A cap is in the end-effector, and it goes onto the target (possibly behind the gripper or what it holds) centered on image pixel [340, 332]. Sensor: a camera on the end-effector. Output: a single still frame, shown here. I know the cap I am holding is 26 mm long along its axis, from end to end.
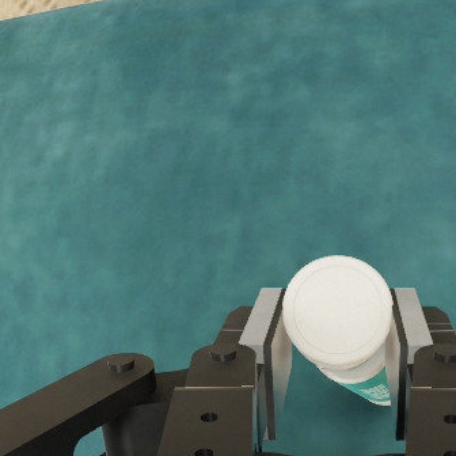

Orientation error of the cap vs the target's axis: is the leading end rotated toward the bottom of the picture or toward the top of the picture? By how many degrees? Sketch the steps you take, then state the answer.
Leading end at [337, 322]
20 mm back along its center line: [337, 312]
If it were straight, that would be at [317, 303]
The difference has a component of 10.1 px toward the bottom of the picture
At about 4.12 px/mm, that's 10.1 / 4.12 = 2.5 mm
Its tail end leans asin(2.5 / 20) = 7° that way, so its leading end points toward the top of the picture
Answer: up, 7°
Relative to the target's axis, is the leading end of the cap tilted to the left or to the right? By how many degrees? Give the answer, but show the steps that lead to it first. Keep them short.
Leading end at [337, 322]
20 mm back along its center line: [337, 312]
If it were straight, that would be at [317, 303]
The difference has a component of 19.1 px to the right
At about 4.15 px/mm, that's 19.1 / 4.15 = 4.6 mm
Its tail end leans asin(4.6 / 20) = 13° that way, so its leading end points to the left
Answer: left, 13°
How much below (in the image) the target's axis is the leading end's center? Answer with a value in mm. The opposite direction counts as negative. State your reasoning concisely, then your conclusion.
Leading end at [337, 322], target at [340, 332]
Gap along the axis ≈ 3.8 mm
Pushed straight on, it lands at [340, 325]
Its miss has a component of 6.6 px toward the top of the picture
Scale that way ≈ 3.6 px/mm
Offset = 6.6 / 3.6 = 1.8 mm
Answer: -1.8
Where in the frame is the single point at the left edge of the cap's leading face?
[290, 323]
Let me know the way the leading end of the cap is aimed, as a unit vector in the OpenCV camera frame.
[0.02, 0.26, 0.97]
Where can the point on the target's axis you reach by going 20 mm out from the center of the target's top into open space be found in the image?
[321, 314]
